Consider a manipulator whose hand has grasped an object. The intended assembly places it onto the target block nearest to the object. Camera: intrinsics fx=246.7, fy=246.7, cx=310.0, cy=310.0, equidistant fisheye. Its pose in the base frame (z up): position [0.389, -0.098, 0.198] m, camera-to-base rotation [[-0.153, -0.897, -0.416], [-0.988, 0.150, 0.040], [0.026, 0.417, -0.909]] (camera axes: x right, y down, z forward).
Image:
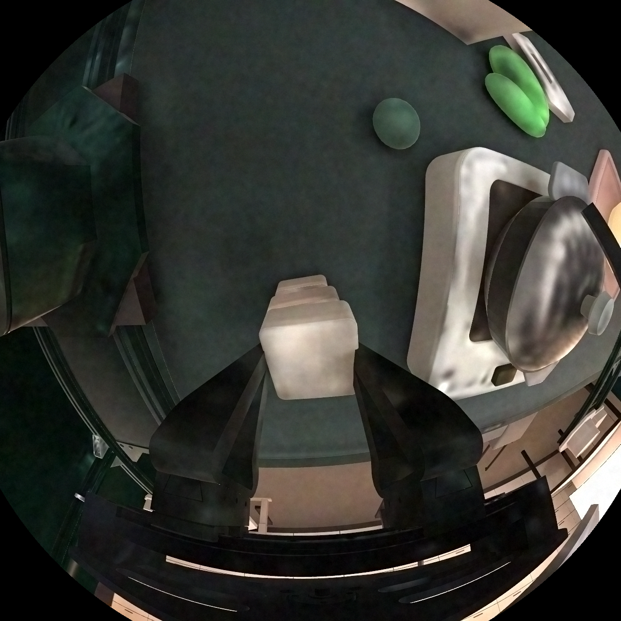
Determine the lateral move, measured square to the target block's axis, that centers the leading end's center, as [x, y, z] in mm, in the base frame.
[-5.0, 3.6, 0.0]
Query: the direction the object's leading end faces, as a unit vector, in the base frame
[-0.03, -0.01, -1.00]
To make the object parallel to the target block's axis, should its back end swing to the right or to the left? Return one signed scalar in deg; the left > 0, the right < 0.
-1
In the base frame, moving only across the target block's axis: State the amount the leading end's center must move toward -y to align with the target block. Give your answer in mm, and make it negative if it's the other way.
-4
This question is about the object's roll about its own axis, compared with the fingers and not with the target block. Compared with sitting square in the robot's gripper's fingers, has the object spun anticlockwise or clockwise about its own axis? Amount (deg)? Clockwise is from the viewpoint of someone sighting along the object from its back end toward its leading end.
anticlockwise, 7°
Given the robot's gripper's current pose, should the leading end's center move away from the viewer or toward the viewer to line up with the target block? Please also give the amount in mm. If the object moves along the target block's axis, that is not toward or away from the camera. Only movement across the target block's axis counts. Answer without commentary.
away, 5 mm
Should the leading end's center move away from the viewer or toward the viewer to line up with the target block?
away
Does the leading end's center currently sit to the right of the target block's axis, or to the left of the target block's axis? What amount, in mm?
right, 3 mm
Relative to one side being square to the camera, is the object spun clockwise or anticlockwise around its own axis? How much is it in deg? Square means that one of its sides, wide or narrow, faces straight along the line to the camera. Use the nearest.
anticlockwise, 6°
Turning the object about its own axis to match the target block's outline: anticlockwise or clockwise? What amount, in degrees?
anticlockwise, 1°
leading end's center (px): (312, 341)
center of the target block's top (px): (306, 335)
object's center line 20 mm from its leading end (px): (313, 364)
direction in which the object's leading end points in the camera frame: [-0.01, -0.39, 0.92]
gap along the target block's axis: 15 mm
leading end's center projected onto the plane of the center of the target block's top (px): (311, 326)
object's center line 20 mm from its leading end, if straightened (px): (313, 365)
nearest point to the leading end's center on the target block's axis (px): (306, 350)
